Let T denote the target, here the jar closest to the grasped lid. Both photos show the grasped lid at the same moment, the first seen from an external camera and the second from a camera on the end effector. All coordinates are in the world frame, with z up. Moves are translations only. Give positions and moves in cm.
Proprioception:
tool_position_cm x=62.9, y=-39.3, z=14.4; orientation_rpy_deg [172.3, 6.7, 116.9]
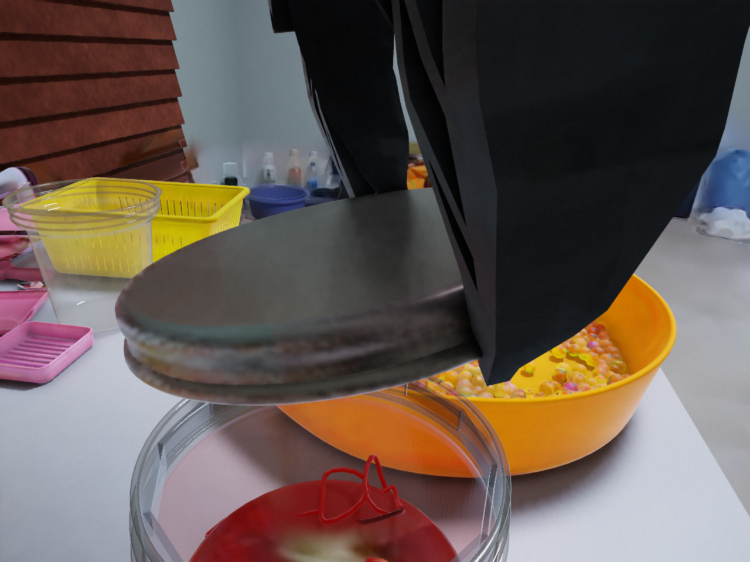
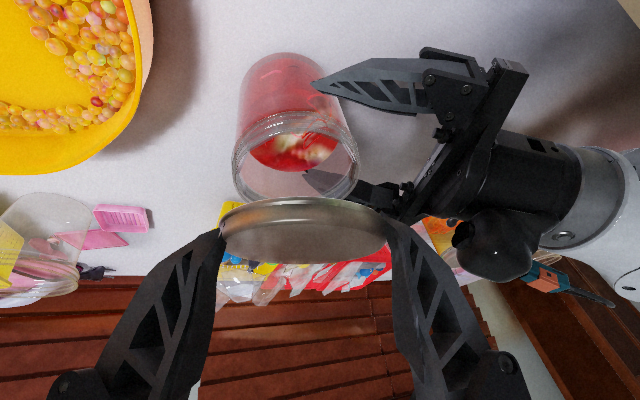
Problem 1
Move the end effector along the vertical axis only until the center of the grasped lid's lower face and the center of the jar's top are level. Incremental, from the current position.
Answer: x=0.0, y=0.0, z=-4.0

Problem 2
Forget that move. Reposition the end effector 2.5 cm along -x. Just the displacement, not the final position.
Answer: x=-2.5, y=0.0, z=0.0
